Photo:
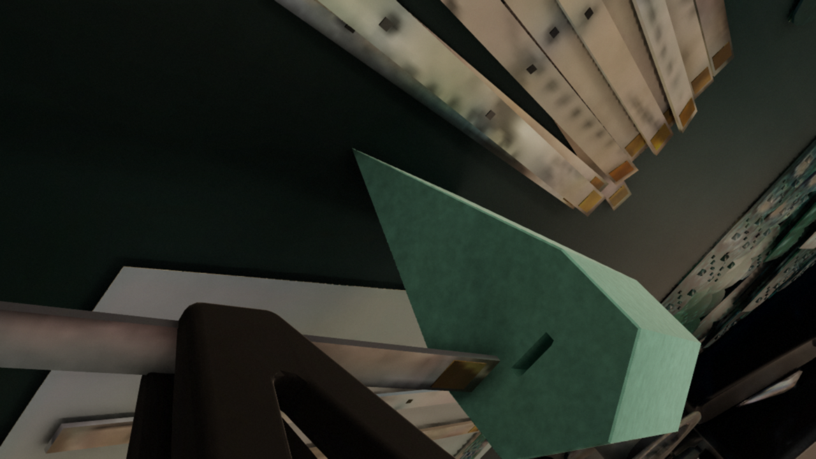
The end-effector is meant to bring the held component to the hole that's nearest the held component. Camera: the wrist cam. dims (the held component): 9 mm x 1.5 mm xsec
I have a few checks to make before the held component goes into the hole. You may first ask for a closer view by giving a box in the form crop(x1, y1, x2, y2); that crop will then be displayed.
crop(370, 229, 600, 459)
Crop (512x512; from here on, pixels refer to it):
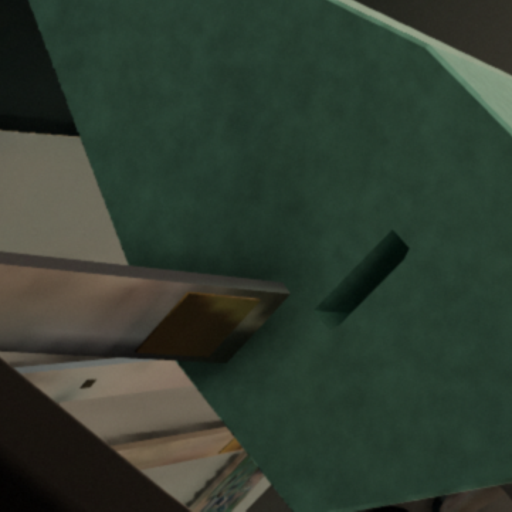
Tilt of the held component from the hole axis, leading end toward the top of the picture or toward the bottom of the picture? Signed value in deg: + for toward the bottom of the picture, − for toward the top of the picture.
+1
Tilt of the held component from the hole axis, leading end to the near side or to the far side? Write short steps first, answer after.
Leading end at (254, 323)
20 mm back along its center line: (99, 310)
If it were straight, that would be at (139, 318)
The difference has a component of 43.1 px to the far side
At about 11.15 px/mm, that's 43.1 / 11.15 = 3.9 mm
Its rear end leans asin(3.9 / 20) = 11° that way, so its leading end points to the near side
Final answer: near side
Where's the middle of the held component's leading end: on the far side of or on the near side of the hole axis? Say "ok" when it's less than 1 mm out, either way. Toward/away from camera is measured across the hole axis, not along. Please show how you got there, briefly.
Leading end at (254, 323), hole at (362, 281)
Gap along the axis ≈ 1.8 mm
Pushed straight in, it lands at (263, 323)
Its miss has a component of 96.5 px to the far side
Scale that way ≈ 10.71 px/mm
Offset = 96.5 / 10.71 = 9.0 mm
Final answer: far side
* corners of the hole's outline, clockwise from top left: (392, 229), (412, 251), (331, 332), (313, 310)
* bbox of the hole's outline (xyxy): [313, 229, 412, 332]
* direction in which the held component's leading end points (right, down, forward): [0.68, 0.18, 0.72]
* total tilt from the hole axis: 11 degrees
